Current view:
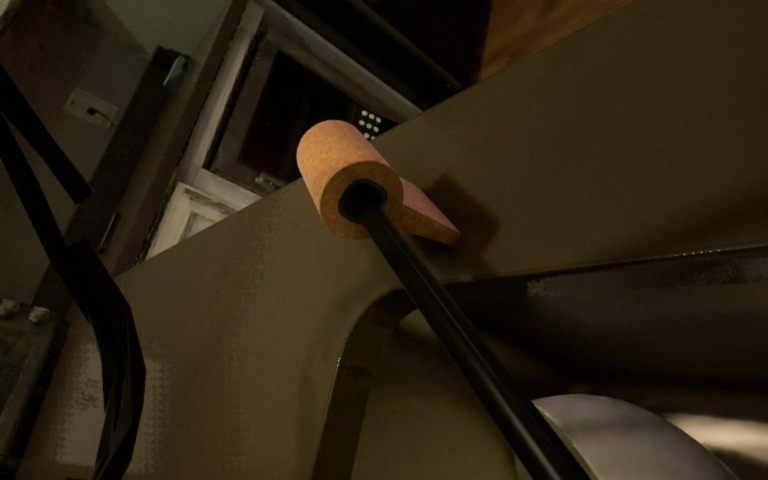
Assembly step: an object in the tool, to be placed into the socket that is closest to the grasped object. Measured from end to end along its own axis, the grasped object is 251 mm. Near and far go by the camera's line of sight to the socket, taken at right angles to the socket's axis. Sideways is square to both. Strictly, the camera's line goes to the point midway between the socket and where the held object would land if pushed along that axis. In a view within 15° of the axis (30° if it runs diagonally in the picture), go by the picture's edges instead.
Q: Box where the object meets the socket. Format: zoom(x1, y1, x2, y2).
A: zoom(300, 160, 400, 260)
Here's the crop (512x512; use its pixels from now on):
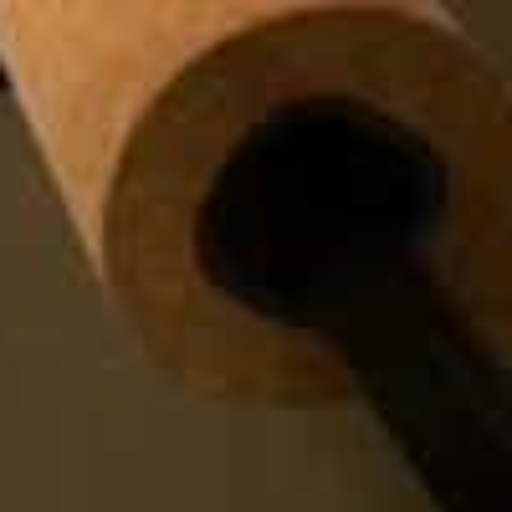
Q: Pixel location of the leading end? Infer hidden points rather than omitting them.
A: (363, 281)
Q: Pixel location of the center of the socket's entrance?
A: (322, 216)
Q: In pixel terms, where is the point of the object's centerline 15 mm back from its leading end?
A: (450, 402)
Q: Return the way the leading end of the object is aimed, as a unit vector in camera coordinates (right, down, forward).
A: [-0.36, -0.51, 0.78]
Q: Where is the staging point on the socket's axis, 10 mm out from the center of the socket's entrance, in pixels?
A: (369, 288)
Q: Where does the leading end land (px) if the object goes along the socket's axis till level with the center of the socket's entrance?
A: (347, 257)
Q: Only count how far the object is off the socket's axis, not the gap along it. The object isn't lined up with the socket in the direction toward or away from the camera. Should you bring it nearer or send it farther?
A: Nearer
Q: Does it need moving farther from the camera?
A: No.
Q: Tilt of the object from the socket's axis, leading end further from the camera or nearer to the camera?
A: nearer
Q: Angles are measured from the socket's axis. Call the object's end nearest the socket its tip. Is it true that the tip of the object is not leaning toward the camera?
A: No
